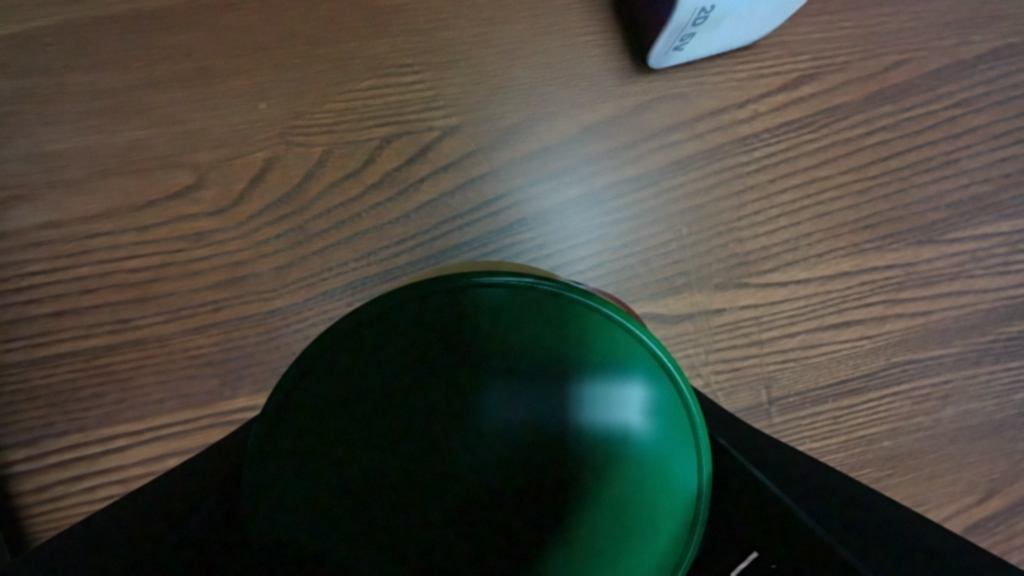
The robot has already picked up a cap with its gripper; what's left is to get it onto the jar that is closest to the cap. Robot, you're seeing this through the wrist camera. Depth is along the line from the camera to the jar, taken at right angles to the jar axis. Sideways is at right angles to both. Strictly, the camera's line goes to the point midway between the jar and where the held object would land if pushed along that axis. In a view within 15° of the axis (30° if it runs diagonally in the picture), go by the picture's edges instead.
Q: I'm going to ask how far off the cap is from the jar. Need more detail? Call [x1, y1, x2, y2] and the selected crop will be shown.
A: [220, 16, 780, 576]
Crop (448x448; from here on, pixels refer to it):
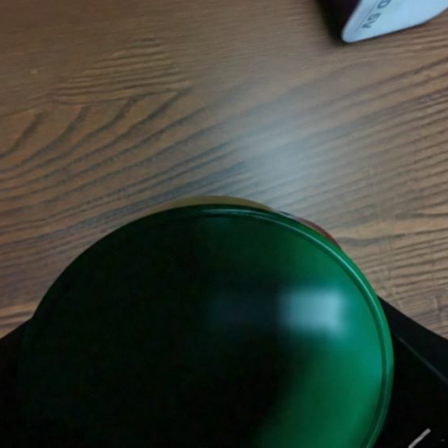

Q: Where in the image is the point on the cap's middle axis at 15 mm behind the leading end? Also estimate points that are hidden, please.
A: (216, 369)

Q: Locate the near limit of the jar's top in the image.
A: (239, 225)

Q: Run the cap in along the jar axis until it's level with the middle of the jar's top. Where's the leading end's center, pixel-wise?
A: (212, 295)

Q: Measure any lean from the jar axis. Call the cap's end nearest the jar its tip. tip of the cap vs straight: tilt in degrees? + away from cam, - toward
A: -8°

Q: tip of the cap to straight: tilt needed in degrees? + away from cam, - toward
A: +8°

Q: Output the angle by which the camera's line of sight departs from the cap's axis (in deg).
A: 30

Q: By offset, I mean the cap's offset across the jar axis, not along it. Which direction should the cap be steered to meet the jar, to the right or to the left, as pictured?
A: It should be steered to the right.

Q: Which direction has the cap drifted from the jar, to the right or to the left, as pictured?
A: It has drifted to the left.

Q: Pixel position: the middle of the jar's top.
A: (280, 291)

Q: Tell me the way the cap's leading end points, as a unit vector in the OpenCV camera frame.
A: [-0.09, -0.12, 0.99]

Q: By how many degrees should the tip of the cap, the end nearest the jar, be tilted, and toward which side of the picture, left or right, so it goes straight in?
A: 5° to the left

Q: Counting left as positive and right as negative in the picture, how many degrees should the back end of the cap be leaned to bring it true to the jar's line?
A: -5°

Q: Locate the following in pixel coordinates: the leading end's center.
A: (214, 327)

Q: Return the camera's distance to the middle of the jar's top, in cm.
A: 10.5 cm

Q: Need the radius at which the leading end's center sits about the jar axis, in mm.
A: 25.8

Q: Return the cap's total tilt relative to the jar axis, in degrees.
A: 10
